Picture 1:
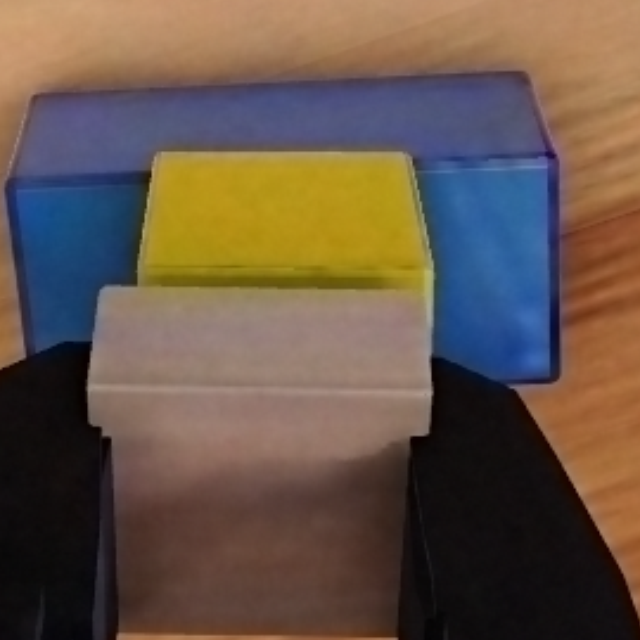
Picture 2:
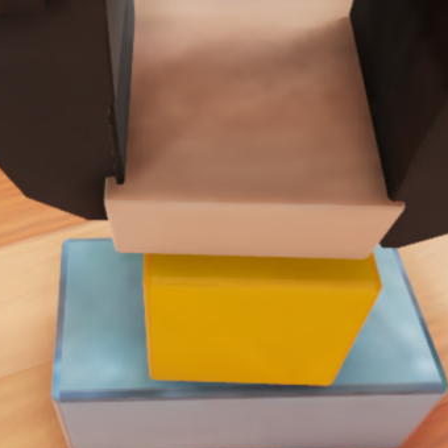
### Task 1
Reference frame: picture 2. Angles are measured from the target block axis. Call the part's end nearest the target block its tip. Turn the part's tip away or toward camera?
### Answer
toward
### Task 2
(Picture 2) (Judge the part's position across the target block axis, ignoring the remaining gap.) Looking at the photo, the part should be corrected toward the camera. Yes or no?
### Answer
Yes
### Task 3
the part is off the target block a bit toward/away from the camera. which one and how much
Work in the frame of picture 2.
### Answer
away, 1.7 mm
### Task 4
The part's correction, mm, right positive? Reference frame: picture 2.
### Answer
2.8 mm
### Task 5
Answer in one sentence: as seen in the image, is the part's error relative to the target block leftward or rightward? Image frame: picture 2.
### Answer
Its error is leftward.
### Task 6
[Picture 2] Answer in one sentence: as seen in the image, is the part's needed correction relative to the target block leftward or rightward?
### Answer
Its needed correction is rightward.
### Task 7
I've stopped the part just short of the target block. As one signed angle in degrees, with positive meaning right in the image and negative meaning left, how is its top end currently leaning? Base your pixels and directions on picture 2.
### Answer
2°
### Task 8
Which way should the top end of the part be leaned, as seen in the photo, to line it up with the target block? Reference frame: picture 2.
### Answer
Left
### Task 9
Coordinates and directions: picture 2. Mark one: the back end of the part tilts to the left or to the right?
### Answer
right
